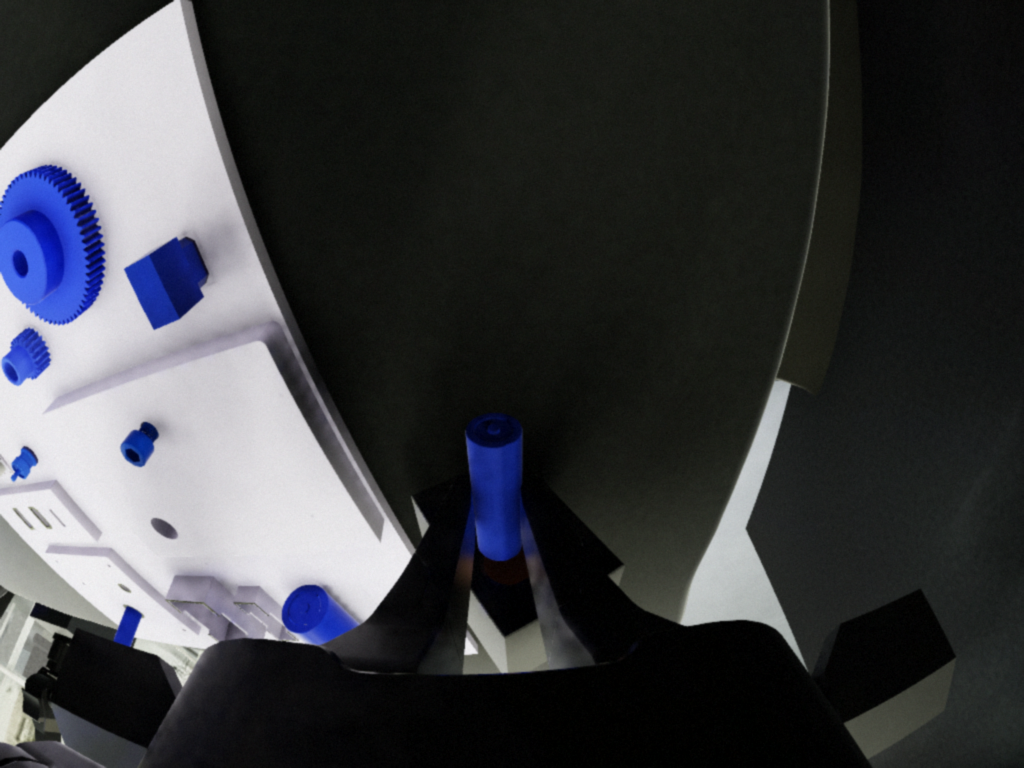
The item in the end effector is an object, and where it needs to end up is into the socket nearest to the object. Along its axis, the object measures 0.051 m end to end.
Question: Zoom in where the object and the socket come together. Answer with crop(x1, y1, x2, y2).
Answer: crop(390, 440, 620, 670)
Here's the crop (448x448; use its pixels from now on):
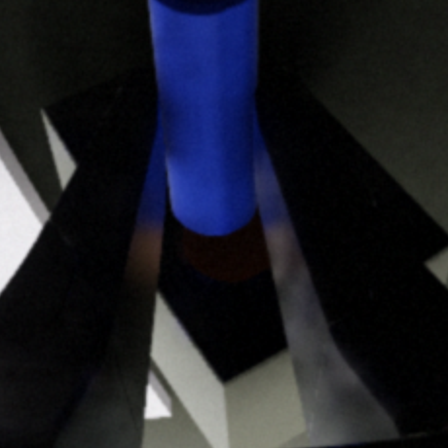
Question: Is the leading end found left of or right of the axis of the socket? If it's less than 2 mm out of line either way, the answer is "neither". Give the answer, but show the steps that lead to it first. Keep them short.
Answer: Leading end at (214, 205), socket at (232, 239)
Gap along the axis ≈ 2.0 mm
Pushed straight in, it lands at (214, 212)
Its miss has a component of 16.0 px left
Scale that way ≈ 5.93 px/mm
Offset = 16.0 / 5.93 = 2.7 mm
So: left
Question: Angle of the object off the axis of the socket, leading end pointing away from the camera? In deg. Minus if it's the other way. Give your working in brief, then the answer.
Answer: Leading end at (214, 205)
30 mm back along its center line: (208, 85)
If it were straight, that would be at (206, 88)
The difference has a component of 3.1 px farther from the camera
At about 5.04 px/mm, that's 3.1 / 5.04 = 0.6 mm
Its rear end leans asin(0.6 / 30) = 1° that way, so its leading end points closer to the camera
So: -1
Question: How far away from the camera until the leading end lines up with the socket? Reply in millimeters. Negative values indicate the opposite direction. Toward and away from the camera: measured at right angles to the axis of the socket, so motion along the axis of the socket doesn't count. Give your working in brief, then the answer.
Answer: Leading end at (214, 205), socket at (232, 239)
Gap along the axis ≈ 2.0 mm
Pushed straight in, it lands at (214, 212)
Its miss has a component of 28.2 px farther from the camera
Scale that way ≈ 4.83 px/mm
Offset = 28.2 / 4.83 = 5.8 mm
So: -5.8
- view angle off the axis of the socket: 33 deg
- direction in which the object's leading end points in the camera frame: [0.01, 0.83, 0.56]
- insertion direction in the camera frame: [0.02, 0.82, 0.57]
